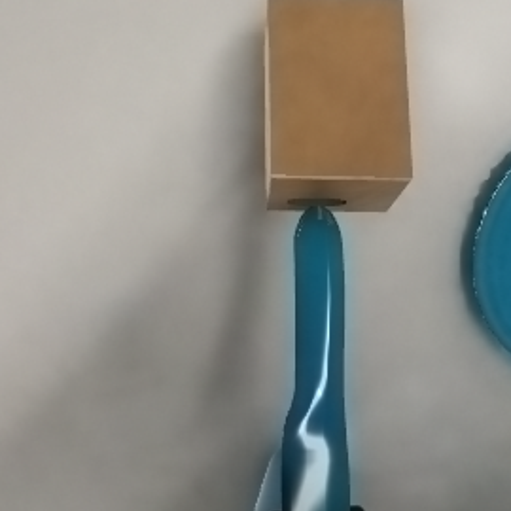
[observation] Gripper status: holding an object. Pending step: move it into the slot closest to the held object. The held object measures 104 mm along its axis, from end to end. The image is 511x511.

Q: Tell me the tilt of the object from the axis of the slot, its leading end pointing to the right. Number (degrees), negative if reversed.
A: 0.8
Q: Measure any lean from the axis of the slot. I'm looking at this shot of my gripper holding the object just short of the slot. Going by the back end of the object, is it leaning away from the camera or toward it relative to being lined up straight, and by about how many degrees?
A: Away from the camera, 11.3°
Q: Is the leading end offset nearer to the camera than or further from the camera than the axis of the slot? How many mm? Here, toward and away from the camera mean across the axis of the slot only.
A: 0.7 mm further
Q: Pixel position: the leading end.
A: (317, 206)
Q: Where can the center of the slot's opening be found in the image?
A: (316, 202)
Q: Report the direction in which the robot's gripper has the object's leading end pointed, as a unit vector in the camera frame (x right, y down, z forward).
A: [-0.01, -1.00, -0.04]
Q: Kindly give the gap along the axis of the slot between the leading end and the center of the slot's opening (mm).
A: 0.8
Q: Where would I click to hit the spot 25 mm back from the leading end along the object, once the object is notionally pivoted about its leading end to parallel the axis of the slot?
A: (320, 309)
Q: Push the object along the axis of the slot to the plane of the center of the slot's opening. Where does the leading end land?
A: (317, 203)
